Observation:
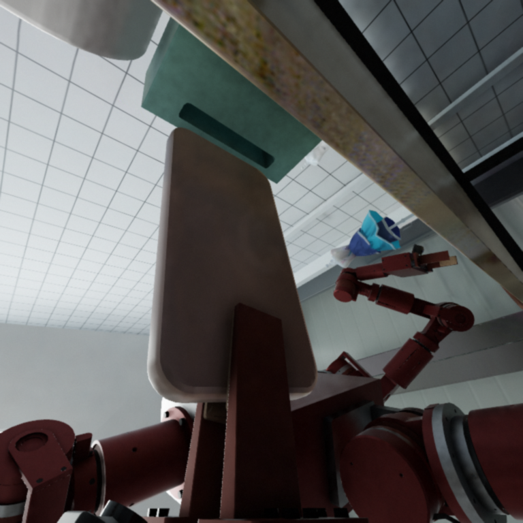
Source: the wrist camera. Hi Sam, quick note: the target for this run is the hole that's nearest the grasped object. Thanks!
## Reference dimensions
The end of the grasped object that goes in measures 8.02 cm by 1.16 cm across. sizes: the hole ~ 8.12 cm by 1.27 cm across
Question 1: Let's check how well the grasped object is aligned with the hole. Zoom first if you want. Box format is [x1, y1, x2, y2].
[120, 60, 410, 350]
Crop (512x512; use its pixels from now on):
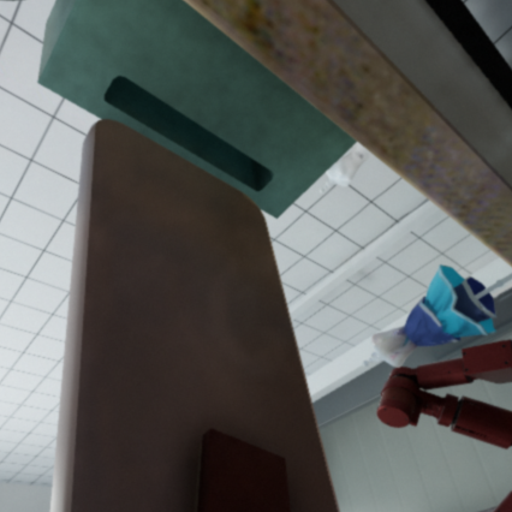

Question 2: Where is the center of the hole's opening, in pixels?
[197, 140]

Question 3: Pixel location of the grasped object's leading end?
[181, 169]

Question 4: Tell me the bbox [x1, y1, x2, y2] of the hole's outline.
[101, 72, 276, 192]

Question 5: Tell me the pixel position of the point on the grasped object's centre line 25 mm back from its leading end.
[185, 207]

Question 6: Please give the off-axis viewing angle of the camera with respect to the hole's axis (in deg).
35

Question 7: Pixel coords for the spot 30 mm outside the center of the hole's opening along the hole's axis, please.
[204, 187]

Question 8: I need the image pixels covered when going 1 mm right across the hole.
2.3

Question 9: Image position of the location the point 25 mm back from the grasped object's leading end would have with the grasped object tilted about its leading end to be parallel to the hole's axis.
[185, 210]

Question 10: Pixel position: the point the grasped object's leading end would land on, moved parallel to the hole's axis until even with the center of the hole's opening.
[178, 147]

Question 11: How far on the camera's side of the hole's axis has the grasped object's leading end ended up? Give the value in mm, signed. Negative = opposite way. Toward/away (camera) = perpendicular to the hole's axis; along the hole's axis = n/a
-2.4

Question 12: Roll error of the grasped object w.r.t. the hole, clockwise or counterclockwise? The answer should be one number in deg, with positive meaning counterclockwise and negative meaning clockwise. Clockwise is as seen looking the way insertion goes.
1

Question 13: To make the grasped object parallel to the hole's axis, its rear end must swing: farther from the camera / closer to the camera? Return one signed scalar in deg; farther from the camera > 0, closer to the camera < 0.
4
